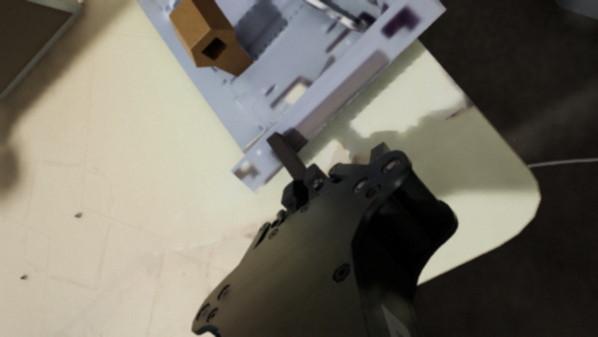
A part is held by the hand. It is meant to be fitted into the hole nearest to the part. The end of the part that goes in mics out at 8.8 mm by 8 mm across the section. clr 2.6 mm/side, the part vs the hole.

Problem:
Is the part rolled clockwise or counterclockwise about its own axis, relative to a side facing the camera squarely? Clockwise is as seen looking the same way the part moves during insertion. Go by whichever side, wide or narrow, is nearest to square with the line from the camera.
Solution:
Counterclockwise
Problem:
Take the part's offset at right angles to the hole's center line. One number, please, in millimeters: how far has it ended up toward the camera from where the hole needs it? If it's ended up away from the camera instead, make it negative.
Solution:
-4 mm
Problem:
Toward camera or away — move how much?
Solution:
4 mm toward the camera.
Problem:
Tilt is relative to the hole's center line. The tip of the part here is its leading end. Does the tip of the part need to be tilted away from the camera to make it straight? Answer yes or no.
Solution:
no
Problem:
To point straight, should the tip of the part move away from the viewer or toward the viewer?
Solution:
toward
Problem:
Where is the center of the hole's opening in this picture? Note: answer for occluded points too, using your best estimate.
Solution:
x=215, y=49
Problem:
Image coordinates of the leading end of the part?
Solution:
x=274, y=137
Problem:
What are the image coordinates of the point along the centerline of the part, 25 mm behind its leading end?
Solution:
x=297, y=170
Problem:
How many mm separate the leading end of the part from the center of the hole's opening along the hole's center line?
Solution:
66 mm
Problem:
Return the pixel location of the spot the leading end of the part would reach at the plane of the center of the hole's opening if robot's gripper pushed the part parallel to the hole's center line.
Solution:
x=217, y=52
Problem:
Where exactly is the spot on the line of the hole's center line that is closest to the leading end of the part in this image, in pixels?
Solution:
x=272, y=135
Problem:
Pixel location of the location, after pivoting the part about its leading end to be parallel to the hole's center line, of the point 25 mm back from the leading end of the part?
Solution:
x=297, y=172
